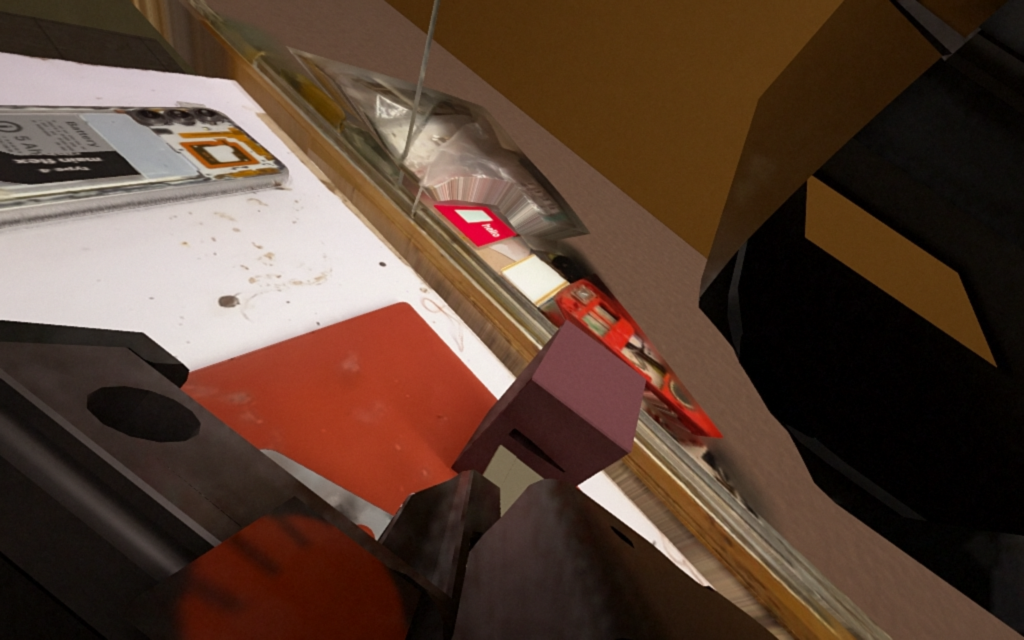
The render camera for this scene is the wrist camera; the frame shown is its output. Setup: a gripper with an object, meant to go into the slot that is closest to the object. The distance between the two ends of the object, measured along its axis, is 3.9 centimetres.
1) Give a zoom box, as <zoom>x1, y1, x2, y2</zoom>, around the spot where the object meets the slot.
<zoom>430, 380, 600, 550</zoom>
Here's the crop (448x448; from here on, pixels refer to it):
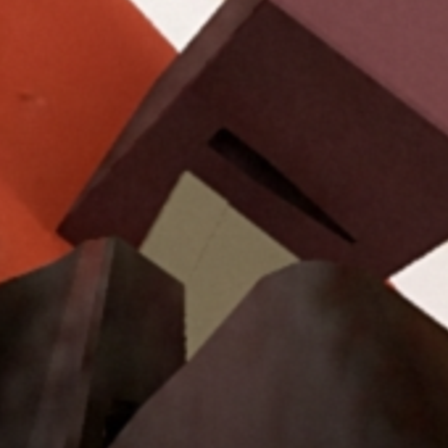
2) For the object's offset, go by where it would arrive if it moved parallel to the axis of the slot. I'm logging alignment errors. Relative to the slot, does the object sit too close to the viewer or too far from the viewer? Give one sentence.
It sits too close to the viewer.
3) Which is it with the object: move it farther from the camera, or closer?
Move it farther from the camera, 6.9 mm.
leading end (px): (248, 221)
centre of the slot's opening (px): (284, 188)
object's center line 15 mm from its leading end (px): (197, 329)
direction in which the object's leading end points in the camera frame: [0.40, -0.48, 0.79]
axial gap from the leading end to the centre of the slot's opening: 11.7 mm
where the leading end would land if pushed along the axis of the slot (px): (282, 150)
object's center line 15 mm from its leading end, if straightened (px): (196, 330)
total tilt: 1°
